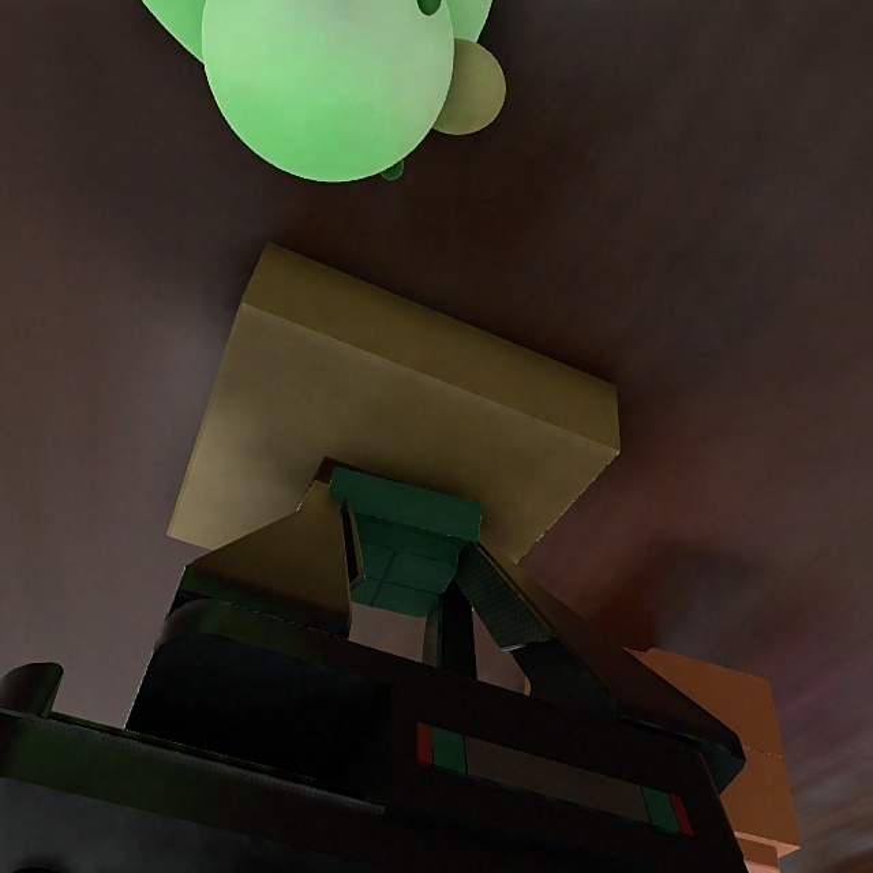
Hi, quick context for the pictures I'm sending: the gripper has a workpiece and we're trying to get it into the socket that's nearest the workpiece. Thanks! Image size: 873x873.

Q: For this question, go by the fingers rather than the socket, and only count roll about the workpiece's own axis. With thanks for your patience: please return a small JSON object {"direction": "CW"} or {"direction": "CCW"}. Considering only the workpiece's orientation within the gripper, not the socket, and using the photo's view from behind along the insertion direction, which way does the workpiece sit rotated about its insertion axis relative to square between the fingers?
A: {"direction": "CCW"}
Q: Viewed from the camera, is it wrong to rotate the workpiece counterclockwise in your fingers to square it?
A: Yes
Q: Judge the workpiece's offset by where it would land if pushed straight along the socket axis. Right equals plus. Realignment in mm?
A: -3.3 mm
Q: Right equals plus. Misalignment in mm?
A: 3.3 mm
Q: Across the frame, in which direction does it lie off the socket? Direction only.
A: right
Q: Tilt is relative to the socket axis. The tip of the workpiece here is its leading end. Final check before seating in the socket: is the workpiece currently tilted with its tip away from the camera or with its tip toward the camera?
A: It is tilted with its tip 5° toward the camera.
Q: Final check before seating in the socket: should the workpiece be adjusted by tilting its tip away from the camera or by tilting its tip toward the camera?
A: It should be adjusted by tilting its tip 5° away from the camera.
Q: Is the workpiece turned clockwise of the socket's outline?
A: No.
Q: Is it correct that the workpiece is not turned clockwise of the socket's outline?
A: Yes
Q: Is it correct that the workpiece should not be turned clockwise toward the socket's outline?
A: No
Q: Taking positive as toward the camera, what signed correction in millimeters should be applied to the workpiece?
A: -6.2 mm
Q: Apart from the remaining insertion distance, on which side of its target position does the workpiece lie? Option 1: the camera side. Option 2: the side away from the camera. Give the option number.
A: 1
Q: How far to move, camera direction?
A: 6.2 mm away from the camera.
